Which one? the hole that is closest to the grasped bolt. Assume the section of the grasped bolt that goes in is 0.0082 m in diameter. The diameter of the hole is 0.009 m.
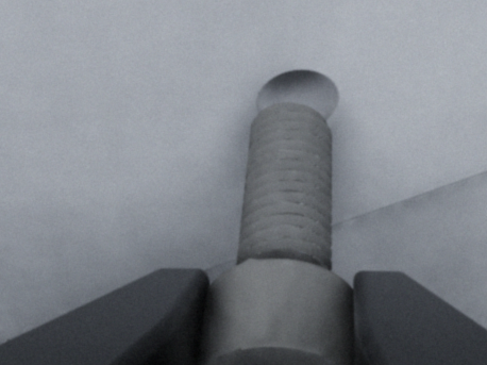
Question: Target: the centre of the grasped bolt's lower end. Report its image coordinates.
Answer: (291, 132)

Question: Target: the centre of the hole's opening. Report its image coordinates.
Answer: (297, 102)

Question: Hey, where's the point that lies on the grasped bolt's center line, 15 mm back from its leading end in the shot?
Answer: (284, 252)

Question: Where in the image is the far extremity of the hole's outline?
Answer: (302, 131)

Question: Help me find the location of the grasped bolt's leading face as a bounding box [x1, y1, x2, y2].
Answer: [250, 102, 332, 160]

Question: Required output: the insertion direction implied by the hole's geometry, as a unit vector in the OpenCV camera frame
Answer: [-0.08, -0.69, 0.72]

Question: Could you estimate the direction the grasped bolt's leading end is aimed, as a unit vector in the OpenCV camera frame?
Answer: [0.07, -0.69, 0.72]

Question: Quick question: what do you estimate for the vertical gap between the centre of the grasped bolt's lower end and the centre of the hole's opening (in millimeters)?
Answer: 8.1

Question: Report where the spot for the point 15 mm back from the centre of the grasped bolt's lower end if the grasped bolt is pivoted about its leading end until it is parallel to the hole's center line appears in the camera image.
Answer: (309, 252)

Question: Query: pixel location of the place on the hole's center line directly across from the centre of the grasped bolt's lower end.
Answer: (306, 155)

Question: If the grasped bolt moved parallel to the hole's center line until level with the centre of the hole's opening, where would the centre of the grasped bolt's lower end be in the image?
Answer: (282, 79)

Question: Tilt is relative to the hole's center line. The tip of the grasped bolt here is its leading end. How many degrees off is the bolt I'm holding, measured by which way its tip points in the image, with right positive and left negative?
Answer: 8°

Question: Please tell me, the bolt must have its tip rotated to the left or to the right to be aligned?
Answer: To the left.

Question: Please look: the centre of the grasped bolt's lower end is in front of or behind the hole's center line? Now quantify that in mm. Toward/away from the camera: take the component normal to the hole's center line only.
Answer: 3.7 mm in front

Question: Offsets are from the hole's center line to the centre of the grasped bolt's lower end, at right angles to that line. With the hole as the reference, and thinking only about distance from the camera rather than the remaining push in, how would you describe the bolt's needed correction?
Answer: Further from the camera

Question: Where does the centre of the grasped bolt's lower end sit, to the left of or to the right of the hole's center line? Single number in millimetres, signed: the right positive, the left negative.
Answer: -1.2

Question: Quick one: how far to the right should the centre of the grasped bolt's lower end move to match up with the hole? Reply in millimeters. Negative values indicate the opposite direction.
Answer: +1.2

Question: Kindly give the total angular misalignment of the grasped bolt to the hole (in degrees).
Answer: 8
